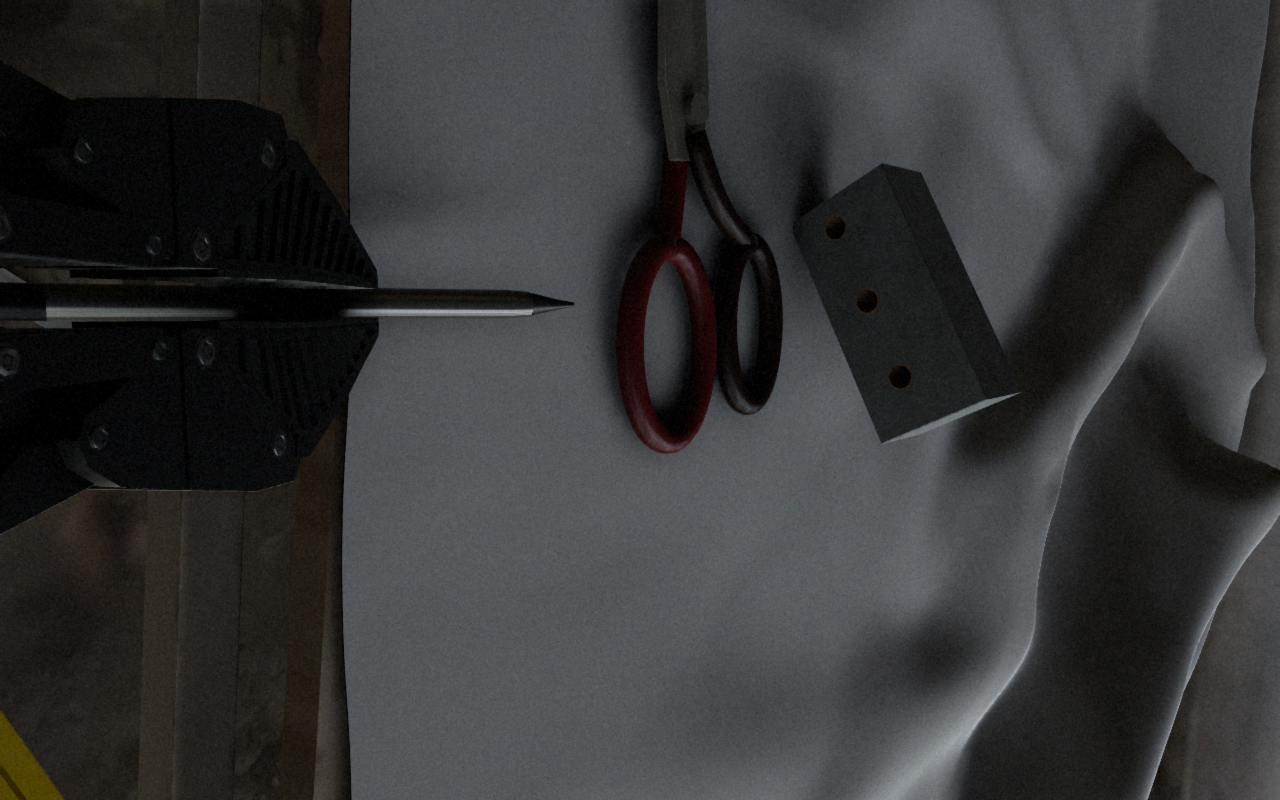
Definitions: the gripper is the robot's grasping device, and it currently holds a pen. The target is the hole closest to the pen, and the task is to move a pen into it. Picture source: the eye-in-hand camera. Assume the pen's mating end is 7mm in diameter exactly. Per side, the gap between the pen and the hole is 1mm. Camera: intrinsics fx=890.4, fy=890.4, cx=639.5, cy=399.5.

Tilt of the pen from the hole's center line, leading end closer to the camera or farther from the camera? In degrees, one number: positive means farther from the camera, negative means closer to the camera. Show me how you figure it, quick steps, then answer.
If it were straight, the pen would be seen about 46° from end-on
It's seen about 60° from end-on
Its rear end leans 60 - 46 = 14° farther from the camera, so its leading end points closer to the camera
So: -14
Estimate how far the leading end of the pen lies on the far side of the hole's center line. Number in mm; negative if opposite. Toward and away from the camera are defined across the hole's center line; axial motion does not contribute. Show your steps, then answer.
Leading end at [574, 304], hole at [867, 301]
Gap along the axis ≈ 156.7 mm
Pushed straight in, it lands at [859, 301]
Its miss has a component of 7.8 px farther from the camera
Scale that way ≈ 2.28 px/mm
Offset = 7.8 / 2.28 = 3.4 mm
So: 3.4
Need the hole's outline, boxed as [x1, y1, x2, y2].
[856, 289, 877, 312]
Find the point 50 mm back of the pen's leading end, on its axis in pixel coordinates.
[392, 303]
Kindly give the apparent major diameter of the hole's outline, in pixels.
23 px
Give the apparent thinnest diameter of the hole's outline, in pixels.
20 px
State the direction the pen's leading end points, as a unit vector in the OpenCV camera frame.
[0.83, -0.06, 0.56]
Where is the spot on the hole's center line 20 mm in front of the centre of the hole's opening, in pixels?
[841, 301]
